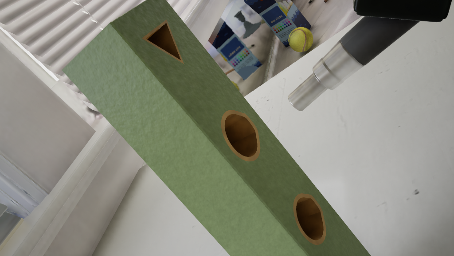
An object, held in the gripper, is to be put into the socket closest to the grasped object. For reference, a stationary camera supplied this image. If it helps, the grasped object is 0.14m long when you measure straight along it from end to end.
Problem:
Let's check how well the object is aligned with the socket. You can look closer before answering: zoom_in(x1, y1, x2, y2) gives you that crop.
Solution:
zoom_in(180, 0, 420, 240)
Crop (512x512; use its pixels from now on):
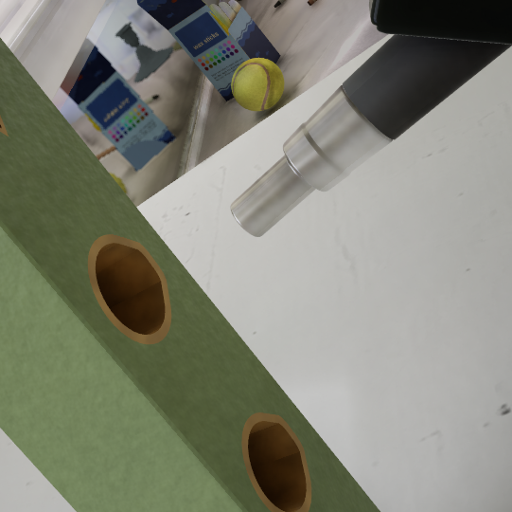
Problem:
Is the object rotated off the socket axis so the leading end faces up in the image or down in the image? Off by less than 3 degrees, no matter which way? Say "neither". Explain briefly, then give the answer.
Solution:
Leading end at [244, 221]
30 mm back along its center line: [417, 68]
If it were straight, that would be at [441, 113]
The difference has a component of 51.6 px up in the image
At about 8.16 px/mm, that's 51.6 / 8.16 = 6.3 mm
Its back end leans asin(6.3 / 30) = 12° that way, so its leading end points down in the image
=> Down
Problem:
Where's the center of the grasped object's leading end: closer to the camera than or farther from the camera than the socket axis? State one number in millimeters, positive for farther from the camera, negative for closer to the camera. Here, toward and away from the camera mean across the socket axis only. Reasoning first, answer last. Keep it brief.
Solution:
Leading end at [244, 221], socket at [132, 286]
Gap along the axis ≈ 23.5 mm
Pushed straight in, it lands at [123, 287]
Its miss has a component of 7.8 px closer to the camera
Scale that way ≈ 3.72 px/mm
Offset = 7.8 / 3.72 = 2.1 mm
=> -2.1
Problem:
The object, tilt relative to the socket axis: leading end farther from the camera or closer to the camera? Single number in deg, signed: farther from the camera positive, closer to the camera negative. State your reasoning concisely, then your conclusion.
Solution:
If it were straight, the object would be seen about 63° from end-on
It's seen about 71° from end-on
Its back end leans 71 - 63 = 8° farther from the camera, so its leading end points closer to the camera
=> -8
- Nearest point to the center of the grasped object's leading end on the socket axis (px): [252, 221]
